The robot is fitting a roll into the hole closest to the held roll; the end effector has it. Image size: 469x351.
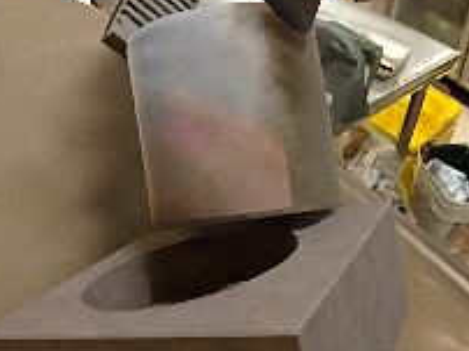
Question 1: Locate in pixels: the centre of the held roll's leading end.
(246, 207)

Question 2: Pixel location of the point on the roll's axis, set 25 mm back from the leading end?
(234, 122)

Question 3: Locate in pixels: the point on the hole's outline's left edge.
(82, 292)

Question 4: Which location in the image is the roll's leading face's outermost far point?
(239, 203)

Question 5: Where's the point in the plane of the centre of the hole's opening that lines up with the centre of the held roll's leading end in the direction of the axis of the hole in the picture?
(250, 223)

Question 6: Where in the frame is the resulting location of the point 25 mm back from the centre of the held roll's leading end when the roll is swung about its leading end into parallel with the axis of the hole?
(224, 124)

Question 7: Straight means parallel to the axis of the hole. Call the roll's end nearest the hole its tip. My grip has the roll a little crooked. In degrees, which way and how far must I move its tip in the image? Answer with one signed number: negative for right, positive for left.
-7°

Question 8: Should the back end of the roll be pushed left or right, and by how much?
Left, 7°

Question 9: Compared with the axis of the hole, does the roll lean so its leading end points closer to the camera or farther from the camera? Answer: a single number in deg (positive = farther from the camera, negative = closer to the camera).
-7

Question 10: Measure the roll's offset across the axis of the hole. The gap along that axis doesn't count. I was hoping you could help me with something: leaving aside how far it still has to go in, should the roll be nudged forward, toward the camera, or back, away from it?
forward

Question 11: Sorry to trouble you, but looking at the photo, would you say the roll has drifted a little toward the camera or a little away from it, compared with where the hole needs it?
away

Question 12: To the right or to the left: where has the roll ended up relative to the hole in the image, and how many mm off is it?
To the right, 19.2 mm

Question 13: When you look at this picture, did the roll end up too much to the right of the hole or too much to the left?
right
